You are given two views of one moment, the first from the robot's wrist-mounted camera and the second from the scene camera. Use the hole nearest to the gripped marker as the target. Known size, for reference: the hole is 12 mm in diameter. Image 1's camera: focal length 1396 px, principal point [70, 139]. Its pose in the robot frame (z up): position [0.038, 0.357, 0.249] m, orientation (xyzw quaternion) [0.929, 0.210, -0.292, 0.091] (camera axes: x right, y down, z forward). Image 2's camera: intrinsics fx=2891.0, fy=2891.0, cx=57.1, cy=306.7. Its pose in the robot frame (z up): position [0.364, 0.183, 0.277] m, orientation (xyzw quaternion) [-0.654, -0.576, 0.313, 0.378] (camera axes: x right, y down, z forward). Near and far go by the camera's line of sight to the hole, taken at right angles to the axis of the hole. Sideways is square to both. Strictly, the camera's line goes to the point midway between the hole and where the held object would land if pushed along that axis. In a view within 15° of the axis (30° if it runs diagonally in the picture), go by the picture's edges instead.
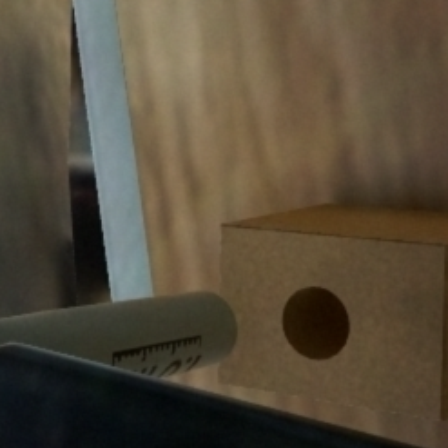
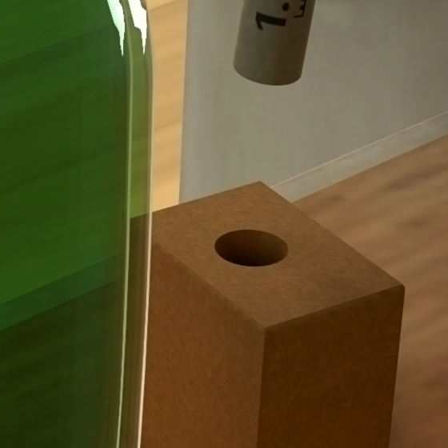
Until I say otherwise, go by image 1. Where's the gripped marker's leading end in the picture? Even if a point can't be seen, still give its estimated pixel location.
[203, 328]

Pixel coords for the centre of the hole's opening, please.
[315, 323]

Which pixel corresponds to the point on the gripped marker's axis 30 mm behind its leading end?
[99, 347]

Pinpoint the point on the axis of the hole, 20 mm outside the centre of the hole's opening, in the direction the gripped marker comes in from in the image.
[257, 343]

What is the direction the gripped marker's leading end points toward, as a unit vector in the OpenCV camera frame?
[0.53, 0.03, 0.85]

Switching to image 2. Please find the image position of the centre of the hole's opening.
[251, 247]

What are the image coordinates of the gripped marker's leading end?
[266, 69]

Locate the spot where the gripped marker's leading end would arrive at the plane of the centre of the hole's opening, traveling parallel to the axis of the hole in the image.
[255, 232]

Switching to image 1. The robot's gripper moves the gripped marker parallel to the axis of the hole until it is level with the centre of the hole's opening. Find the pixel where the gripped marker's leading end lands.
[294, 299]

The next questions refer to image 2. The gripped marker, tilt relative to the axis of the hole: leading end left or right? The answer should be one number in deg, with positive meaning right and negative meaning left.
-6

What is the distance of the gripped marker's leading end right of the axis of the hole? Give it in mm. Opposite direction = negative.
0

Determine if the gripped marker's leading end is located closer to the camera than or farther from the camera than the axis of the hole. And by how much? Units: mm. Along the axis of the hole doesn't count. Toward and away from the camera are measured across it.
Farther, 5 mm

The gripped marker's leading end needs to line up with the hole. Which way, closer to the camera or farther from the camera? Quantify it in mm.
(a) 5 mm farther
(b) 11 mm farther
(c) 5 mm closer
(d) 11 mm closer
c
